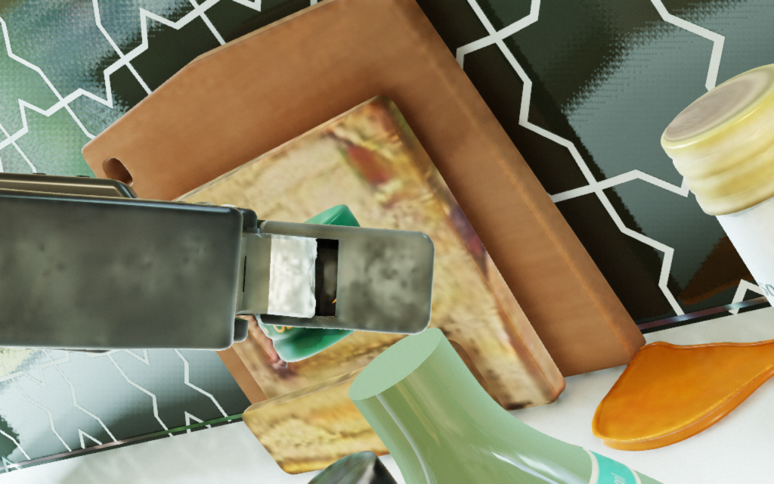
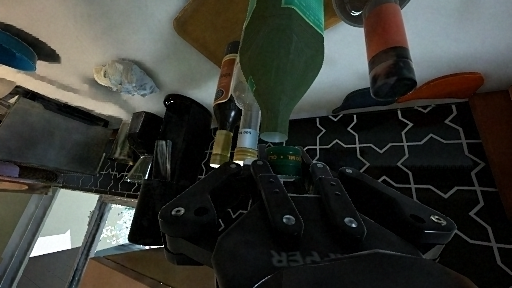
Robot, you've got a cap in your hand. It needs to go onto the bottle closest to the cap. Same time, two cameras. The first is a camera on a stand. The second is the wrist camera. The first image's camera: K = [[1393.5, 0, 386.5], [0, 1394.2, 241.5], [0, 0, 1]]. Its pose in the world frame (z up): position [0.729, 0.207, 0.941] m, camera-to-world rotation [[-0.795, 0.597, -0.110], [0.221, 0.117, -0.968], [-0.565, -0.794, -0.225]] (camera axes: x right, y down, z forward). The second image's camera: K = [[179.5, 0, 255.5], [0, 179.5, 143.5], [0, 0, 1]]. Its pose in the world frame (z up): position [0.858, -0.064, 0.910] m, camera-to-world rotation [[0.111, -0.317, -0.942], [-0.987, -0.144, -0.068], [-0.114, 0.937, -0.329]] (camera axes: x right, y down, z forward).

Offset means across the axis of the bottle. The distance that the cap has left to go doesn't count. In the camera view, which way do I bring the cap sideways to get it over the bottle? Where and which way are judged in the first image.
To the right
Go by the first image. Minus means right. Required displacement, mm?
-5 mm
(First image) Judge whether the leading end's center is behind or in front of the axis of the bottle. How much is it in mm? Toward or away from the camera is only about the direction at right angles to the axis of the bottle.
8 mm behind
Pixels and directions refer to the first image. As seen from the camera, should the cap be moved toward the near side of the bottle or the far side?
near
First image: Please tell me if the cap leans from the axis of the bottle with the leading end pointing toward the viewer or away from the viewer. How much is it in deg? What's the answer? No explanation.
5 degrees toward
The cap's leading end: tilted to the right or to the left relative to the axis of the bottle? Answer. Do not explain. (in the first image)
Left
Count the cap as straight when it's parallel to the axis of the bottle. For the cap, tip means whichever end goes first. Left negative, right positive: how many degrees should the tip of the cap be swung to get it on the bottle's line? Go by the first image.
3°
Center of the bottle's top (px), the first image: (394,363)
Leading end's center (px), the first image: (342,325)
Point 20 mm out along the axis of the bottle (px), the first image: (343,292)
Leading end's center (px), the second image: (282,150)
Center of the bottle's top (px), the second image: (273,137)
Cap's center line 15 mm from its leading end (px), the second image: (282,167)
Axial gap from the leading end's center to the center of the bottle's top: 12 mm
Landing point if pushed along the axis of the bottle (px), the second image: (283,137)
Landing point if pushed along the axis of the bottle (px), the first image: (372,366)
